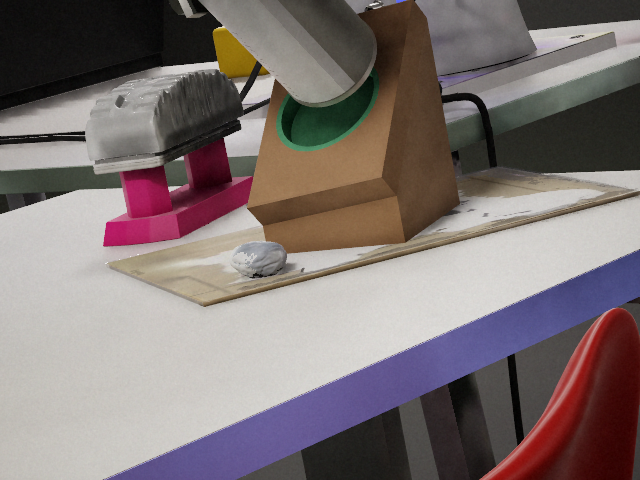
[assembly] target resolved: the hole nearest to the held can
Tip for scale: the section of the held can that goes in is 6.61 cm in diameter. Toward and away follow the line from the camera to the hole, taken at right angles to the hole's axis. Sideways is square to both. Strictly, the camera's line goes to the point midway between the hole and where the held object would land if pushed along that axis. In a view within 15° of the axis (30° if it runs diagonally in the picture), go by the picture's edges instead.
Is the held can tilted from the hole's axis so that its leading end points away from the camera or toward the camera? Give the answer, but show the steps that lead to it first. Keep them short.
Leading end at (330, 61)
50 mm back along its center line: (292, 21)
If it were straight, that would be at (290, 11)
The difference has a component of 8.2 px toward the camera
At about 0.96 px/mm, that's 8.2 / 0.96 = 8.5 mm
Its rear end leans asin(8.5 / 50) = 10° that way, so its leading end points away from the camera
Final answer: Away
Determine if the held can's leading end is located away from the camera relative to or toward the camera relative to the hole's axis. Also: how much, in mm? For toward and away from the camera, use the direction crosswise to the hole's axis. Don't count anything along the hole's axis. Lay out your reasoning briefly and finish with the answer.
Leading end at (330, 61), hole at (327, 103)
Gap along the axis ≈ 16.7 mm
Pushed straight in, it lands at (343, 77)
Its miss has a component of 10.3 px away from the camera
Scale that way ≈ 0.98 px/mm
Offset = 10.3 / 0.98 = 10.5 mm
Final answer: Away, 10.5 mm
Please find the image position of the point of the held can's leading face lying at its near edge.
(355, 91)
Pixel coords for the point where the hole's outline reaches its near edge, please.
(348, 130)
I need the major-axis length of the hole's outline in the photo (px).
106 px
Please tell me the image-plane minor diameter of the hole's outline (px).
66 px
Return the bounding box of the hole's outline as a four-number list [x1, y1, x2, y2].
[281, 61, 373, 146]
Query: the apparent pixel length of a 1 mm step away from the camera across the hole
1.0
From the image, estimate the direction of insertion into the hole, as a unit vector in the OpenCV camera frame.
[0.50, 0.57, 0.66]
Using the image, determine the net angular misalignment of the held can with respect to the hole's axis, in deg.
10 deg
